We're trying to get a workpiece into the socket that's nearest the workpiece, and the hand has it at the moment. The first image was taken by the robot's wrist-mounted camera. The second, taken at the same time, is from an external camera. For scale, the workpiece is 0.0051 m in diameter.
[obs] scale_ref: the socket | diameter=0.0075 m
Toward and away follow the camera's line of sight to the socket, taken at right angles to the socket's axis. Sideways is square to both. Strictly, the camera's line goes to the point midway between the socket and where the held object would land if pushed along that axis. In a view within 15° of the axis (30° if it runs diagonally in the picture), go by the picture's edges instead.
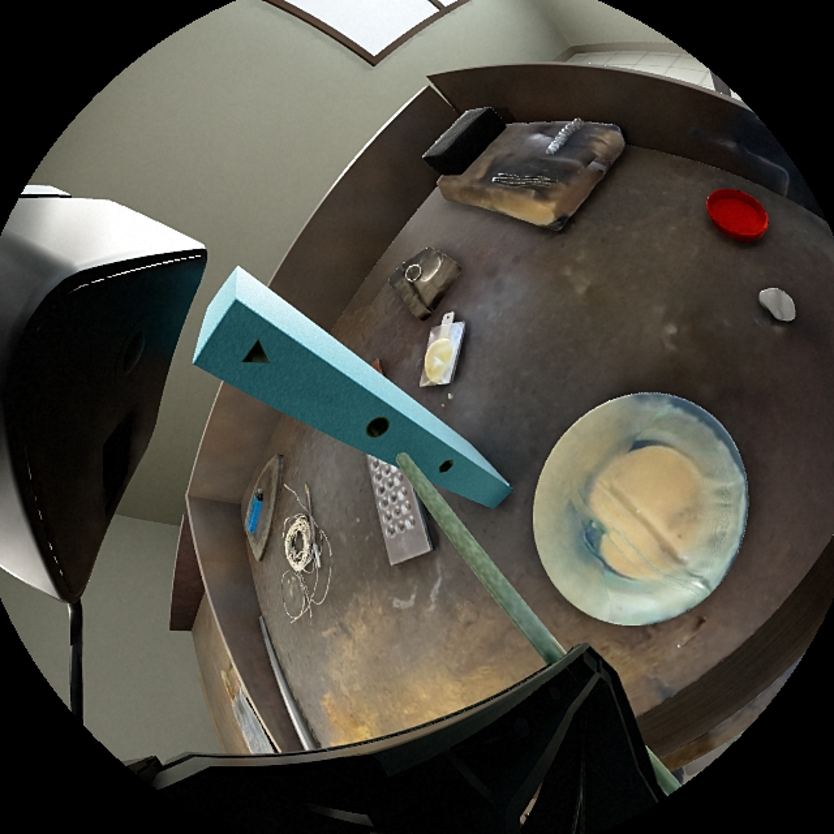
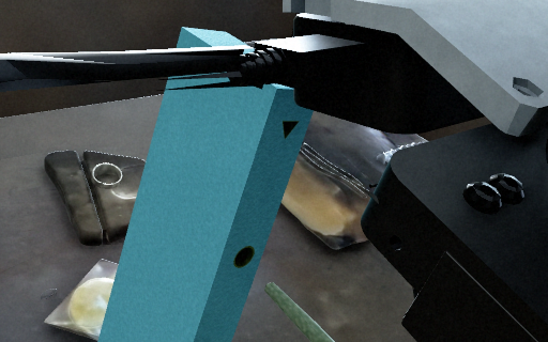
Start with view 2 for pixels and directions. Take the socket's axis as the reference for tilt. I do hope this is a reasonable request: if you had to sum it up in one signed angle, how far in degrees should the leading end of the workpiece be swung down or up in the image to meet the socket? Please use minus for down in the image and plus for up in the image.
-3°

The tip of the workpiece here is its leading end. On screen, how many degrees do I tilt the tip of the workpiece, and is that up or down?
3°, down

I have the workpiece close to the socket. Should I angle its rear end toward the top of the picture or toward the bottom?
Top

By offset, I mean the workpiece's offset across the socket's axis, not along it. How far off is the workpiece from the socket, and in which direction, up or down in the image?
1.7 mm down

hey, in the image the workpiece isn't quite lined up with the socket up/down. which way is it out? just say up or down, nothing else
down

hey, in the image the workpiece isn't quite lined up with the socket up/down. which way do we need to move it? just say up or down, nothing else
up

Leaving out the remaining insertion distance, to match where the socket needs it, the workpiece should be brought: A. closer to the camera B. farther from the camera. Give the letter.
A

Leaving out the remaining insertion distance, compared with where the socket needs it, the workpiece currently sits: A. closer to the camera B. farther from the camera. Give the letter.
B
